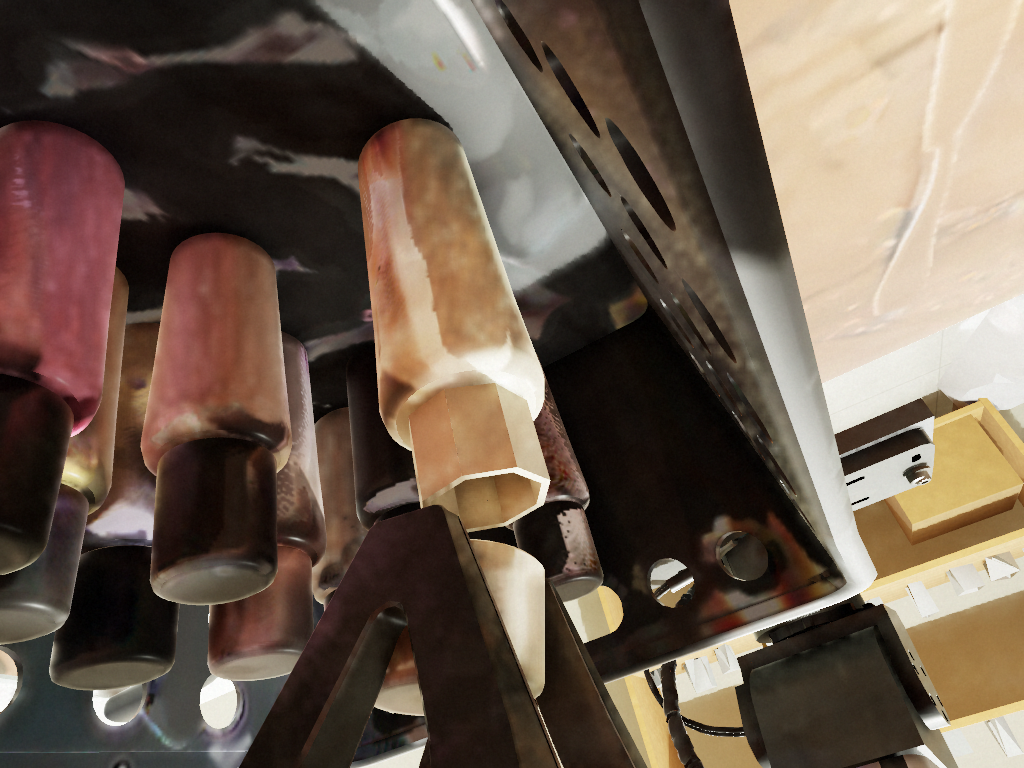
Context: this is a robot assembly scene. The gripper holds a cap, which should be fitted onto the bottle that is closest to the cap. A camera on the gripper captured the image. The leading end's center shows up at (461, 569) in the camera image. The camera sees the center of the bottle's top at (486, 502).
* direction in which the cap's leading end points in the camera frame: [-0.01, -0.79, 0.62]
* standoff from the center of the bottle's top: 8 mm
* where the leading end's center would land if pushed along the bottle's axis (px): (453, 525)

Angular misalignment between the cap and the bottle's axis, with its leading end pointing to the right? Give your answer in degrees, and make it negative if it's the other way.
+12

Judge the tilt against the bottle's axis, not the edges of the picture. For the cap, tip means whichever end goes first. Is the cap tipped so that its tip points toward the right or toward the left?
Its tip points toward the right.

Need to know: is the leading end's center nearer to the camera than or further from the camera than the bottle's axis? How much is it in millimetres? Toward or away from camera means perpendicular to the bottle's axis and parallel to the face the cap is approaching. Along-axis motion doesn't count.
further, 6 mm

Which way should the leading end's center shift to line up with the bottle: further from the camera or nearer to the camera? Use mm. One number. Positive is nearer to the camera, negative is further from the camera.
+6

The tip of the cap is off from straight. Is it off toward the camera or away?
away

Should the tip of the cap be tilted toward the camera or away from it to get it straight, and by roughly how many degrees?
Toward the camera, 3°
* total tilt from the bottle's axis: 13°
